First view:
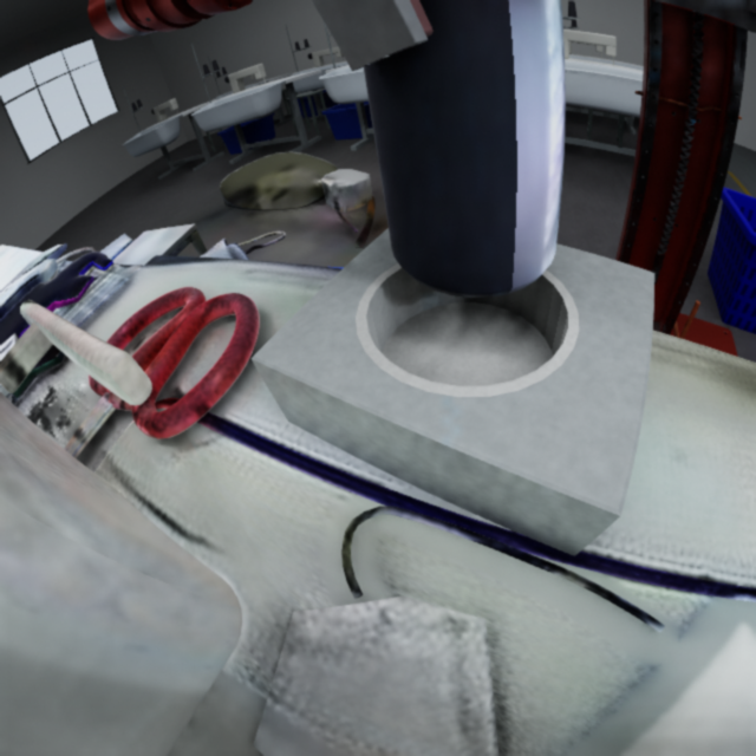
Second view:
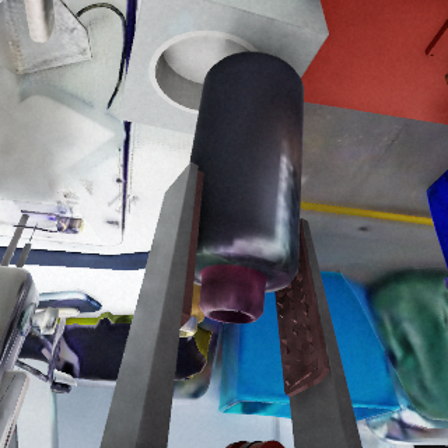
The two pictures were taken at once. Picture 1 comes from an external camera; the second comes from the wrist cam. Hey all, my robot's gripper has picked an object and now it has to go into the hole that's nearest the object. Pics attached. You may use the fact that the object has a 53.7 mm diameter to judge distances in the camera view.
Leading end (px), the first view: (473, 246)
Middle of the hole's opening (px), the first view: (467, 305)
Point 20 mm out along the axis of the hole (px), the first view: (466, 246)
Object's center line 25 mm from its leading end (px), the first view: (471, 179)
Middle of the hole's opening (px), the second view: (209, 77)
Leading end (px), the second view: (253, 85)
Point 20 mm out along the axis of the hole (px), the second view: (206, 105)
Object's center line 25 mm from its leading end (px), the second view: (250, 122)
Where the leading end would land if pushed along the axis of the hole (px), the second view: (253, 78)
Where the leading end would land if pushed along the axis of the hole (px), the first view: (473, 260)
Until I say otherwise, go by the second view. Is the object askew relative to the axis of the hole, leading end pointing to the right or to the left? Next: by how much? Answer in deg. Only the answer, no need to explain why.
5 deg right
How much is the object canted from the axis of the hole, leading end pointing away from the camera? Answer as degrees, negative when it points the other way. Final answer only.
-1
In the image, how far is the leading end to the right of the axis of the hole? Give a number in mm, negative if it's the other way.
24.7
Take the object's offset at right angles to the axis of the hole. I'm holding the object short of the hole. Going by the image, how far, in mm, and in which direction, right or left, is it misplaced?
24.7 mm, right
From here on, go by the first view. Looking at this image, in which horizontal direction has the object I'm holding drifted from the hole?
To the right.
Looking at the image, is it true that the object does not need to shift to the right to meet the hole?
Yes
